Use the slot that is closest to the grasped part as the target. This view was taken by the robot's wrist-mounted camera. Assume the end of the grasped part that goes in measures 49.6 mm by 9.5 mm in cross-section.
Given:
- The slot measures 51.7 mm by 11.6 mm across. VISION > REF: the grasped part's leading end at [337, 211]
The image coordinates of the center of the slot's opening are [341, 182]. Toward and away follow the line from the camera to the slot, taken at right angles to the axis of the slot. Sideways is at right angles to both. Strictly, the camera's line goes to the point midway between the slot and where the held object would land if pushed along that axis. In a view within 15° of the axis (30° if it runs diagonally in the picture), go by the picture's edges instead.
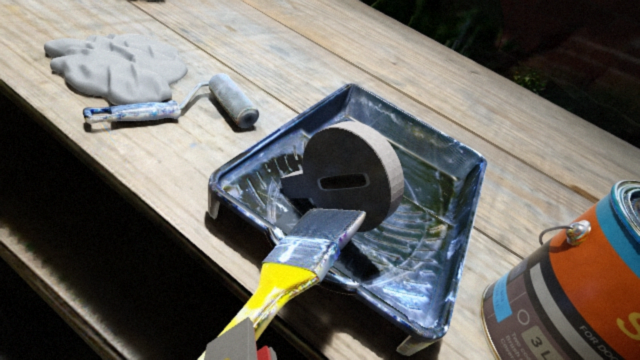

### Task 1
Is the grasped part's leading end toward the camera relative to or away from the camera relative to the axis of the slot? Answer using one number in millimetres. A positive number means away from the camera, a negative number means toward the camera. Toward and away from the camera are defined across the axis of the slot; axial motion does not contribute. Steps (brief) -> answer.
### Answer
Leading end at [337, 211], slot at [341, 182]
Gap along the axis ≈ 27.1 mm
Pushed straight in, it lands at [358, 198]
Its miss has a component of 5.9 px toward the camera
Scale that way ≈ 0.85 px/mm
Offset = 5.9 / 0.85 = 6.9 mm
Answer: -6.9

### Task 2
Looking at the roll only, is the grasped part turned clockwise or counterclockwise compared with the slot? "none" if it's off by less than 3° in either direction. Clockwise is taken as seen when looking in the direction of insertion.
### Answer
Clockwise

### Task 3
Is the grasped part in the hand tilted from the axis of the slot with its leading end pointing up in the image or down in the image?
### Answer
Up

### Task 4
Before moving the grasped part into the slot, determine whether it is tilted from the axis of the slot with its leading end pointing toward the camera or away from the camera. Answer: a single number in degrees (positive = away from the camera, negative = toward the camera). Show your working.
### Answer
Leading end at [337, 211]
50 mm back along its center line: [303, 254]
If it were straight, that would be at [290, 241]
The difference has a component of 3.0 px toward the camera
At about 0.82 px/mm, that's 3.0 / 0.82 = 3.7 mm
Its rear end leans asin(3.7 / 50) = 4° that way, so its leading end points away from the camera
Answer: 4
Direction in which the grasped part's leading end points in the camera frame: [0.49, -0.50, 0.72]
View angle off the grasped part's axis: 46°
